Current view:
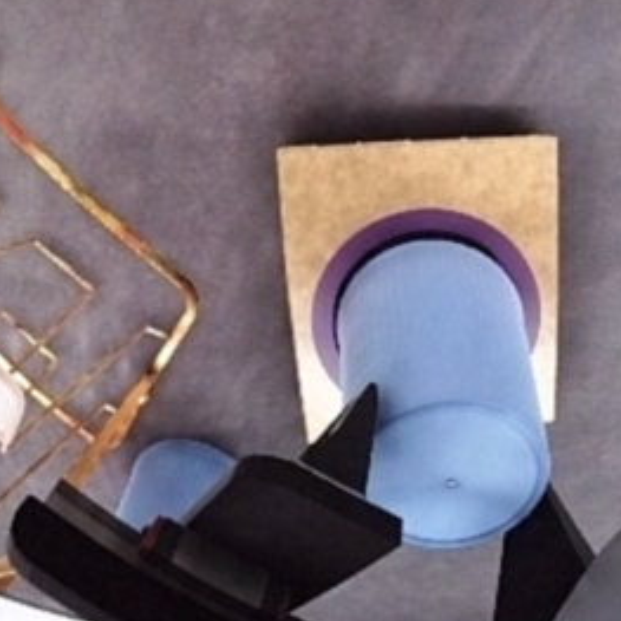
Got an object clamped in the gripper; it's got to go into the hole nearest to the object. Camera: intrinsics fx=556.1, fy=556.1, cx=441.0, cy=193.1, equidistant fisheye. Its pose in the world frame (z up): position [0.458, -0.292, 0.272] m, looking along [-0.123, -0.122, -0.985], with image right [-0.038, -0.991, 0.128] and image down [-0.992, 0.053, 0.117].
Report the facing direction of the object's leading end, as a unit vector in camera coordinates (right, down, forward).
[-0.07, -0.19, 0.98]
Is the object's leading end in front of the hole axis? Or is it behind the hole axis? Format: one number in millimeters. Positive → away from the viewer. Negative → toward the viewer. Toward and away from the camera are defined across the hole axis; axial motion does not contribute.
1
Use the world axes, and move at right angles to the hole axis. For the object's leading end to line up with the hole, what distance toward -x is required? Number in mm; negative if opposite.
-1
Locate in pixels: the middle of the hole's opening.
(428, 324)
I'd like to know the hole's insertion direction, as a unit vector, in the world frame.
[0.00, 0.00, -1.00]
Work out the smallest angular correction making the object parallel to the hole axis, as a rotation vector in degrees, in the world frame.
[3, 4, 0]
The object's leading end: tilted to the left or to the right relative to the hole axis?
Right
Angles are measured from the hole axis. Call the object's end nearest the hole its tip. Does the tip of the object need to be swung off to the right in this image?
No.
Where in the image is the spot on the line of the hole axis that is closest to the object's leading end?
(429, 327)
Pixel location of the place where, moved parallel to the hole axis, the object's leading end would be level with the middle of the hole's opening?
(429, 325)
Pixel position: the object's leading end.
(430, 328)
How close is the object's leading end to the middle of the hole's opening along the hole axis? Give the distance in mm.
Unclear at this size: roughly 0 to 12 mm. A closer look would settle it.
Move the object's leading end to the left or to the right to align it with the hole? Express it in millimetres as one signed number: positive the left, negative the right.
0
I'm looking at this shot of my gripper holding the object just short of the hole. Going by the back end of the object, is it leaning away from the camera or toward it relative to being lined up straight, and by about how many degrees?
Away from the camera, 3°
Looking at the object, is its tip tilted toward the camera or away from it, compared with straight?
toward
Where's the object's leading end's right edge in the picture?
(520, 303)
